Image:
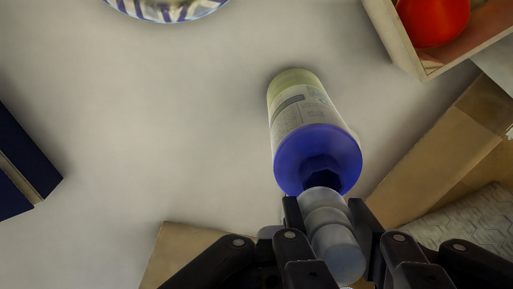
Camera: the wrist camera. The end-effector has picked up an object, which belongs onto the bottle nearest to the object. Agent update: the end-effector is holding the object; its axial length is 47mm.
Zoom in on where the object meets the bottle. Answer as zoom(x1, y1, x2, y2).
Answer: zoom(240, 119, 410, 289)
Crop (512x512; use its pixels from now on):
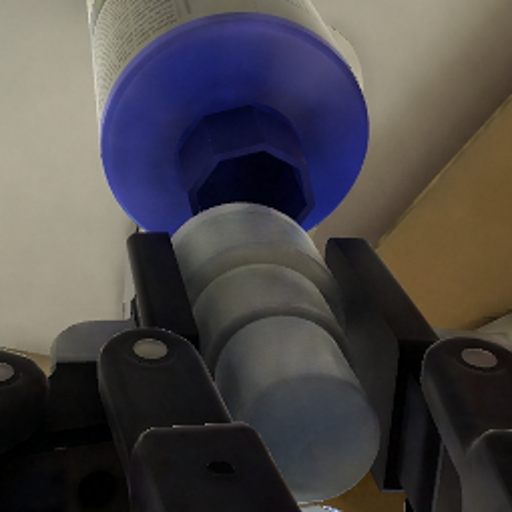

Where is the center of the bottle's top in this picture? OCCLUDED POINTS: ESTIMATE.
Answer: (251, 199)

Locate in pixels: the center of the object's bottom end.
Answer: (237, 281)

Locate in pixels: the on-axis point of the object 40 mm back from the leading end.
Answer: (291, 407)

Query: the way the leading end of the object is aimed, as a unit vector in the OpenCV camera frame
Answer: [0.00, -0.21, 0.98]

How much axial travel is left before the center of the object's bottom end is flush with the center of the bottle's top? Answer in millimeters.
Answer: 12 mm

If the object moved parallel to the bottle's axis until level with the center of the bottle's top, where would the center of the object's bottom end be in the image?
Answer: (226, 238)

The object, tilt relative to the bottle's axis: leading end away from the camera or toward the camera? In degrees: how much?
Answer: away, 14°

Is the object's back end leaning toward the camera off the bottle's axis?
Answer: yes

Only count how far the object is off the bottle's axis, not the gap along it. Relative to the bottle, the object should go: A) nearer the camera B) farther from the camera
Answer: A

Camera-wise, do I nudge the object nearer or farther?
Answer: nearer

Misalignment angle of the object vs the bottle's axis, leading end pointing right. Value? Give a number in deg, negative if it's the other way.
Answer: -4

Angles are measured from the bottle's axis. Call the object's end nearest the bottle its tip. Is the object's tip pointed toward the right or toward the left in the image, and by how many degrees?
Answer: Toward the left, 4°

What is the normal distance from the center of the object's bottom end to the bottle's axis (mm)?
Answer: 9 mm
